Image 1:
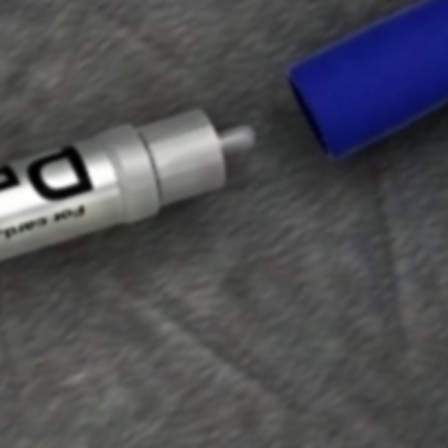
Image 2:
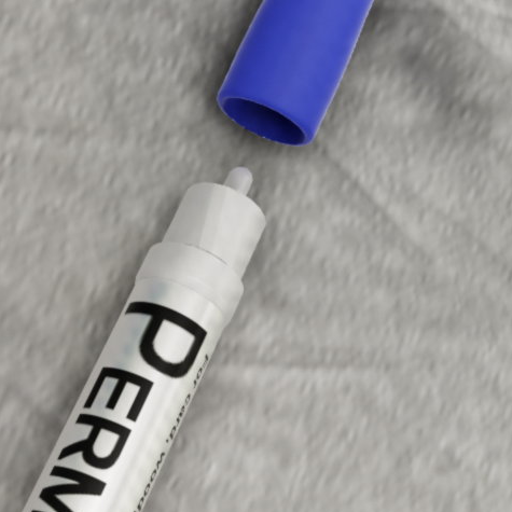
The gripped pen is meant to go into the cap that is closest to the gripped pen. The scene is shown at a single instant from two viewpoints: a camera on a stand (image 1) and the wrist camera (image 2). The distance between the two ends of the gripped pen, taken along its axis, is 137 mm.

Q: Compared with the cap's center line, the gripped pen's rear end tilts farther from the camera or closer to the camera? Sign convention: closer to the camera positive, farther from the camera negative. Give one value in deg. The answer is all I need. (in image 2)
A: 15.1
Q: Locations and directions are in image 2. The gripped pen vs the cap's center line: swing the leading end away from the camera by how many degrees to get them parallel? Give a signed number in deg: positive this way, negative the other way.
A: -15.1
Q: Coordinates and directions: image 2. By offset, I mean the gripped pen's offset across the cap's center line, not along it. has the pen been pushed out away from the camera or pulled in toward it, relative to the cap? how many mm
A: pulled in toward the camera, 2.8 mm
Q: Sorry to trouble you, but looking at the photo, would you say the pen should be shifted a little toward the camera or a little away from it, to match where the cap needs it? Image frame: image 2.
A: away
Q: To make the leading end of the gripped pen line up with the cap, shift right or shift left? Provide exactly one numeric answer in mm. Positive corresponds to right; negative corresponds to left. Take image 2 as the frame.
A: -0.5
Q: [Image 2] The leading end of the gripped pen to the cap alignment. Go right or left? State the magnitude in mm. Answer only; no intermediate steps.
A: left, 0.5 mm
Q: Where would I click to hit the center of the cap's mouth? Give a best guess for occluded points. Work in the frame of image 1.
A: (308, 115)
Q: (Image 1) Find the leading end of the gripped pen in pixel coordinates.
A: (254, 134)
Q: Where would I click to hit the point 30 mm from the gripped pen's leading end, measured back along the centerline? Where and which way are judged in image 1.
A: (78, 189)
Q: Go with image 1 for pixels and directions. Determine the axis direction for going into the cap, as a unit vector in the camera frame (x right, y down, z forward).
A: [0.89, -0.46, 0.03]
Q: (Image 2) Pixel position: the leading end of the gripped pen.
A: (244, 169)
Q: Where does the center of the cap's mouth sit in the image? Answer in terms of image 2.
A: (263, 121)
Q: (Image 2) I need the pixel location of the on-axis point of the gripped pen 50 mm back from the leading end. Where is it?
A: (107, 458)
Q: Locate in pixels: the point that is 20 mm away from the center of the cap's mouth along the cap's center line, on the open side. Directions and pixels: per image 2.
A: (211, 234)
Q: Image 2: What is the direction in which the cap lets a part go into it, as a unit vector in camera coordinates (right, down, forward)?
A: [0.40, -0.88, 0.24]
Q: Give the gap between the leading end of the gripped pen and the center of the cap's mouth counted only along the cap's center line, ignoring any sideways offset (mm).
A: 9.2 mm
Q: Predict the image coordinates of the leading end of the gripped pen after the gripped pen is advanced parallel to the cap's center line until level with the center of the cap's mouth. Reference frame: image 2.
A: (268, 117)
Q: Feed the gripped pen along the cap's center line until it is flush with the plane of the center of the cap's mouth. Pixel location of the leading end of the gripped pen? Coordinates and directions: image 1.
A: (306, 107)
